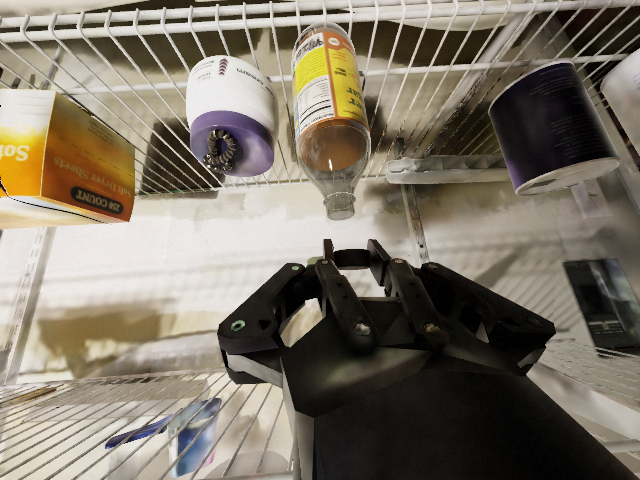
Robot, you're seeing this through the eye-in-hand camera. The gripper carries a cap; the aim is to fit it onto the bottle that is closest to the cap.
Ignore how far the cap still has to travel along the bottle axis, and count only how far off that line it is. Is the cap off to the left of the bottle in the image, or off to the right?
It's off to the right.

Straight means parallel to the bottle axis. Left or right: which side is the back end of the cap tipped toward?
Left
